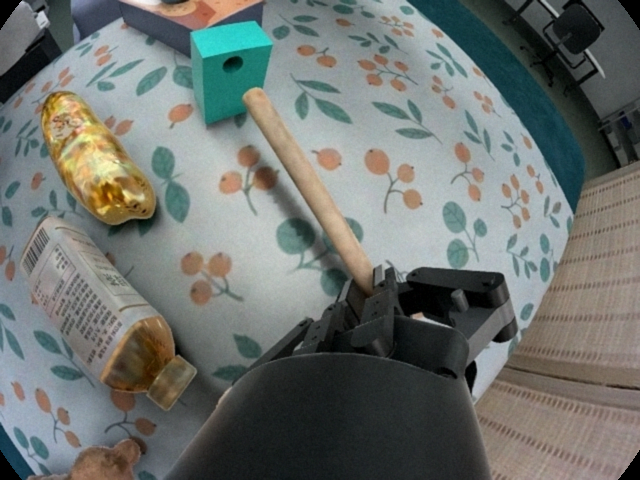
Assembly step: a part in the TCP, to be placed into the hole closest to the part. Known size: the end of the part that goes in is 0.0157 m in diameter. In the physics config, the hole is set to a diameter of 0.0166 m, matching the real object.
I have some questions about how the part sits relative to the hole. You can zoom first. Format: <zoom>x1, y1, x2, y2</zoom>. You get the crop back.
<zoom>180, 10, 320, 150</zoom>
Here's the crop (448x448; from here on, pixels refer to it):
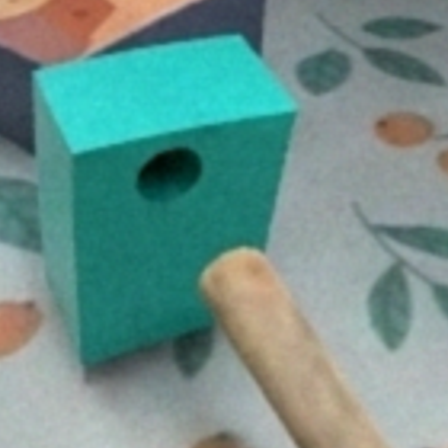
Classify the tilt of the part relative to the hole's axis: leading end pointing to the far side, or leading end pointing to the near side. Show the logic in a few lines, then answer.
If it were straight, the part would be seen about 51° from end-on
It's seen about 64° from end-on
Its tail end leans 64 - 51 = 13° to the far side, so its leading end points to the near side
Answer: Near side
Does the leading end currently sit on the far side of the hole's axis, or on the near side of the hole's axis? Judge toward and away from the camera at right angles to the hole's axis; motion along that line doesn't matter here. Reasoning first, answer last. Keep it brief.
Leading end at (223, 261), hole at (169, 175)
Gap along the axis ≈ 34.8 mm
Pushed straight in, it lands at (169, 169)
Its miss has a component of 5.8 px to the near side
Scale that way ≈ 2.86 px/mm
Offset = 5.8 / 2.86 = 2.0 mm
Answer: Near side
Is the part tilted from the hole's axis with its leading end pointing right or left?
Left
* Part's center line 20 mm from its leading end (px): (269, 332)
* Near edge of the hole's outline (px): (157, 154)
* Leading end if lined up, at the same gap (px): (223, 268)
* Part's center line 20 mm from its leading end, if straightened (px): (260, 325)
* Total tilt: 14°
